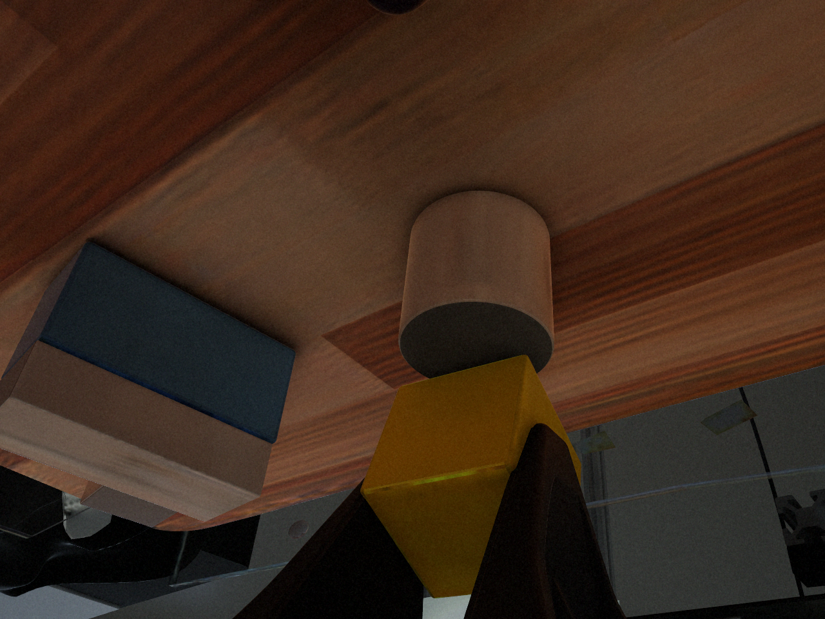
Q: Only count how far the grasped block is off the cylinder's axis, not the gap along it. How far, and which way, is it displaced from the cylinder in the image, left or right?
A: 3.4 mm right
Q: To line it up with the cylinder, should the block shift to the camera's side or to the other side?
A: the camera's side
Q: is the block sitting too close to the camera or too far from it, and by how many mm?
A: too far from the camera, 15.1 mm
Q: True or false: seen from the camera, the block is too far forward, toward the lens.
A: False
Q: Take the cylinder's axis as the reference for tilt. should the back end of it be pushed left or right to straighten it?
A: right
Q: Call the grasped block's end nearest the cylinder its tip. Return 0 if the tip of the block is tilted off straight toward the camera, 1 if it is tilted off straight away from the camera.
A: 1
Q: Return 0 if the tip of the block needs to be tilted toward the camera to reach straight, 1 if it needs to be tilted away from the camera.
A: 0
